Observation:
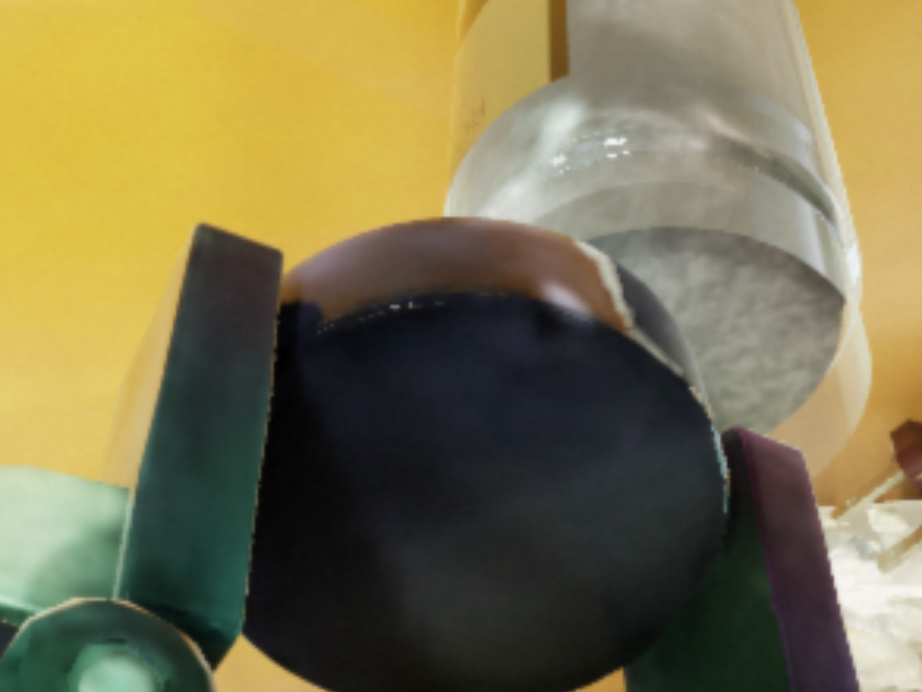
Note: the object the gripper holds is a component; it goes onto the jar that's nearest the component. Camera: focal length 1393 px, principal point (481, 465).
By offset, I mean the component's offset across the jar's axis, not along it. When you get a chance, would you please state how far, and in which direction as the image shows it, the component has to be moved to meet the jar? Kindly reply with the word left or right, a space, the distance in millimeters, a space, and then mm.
right 18.5 mm

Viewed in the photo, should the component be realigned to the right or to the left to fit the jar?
Right

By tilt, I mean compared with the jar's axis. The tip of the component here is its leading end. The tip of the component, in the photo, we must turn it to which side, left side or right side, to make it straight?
right

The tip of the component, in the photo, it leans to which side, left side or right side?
left

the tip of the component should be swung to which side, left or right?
right

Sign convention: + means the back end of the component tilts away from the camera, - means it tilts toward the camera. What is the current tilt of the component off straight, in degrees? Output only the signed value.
-9

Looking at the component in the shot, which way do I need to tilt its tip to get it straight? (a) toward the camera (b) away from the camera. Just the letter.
a

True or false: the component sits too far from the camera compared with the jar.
False
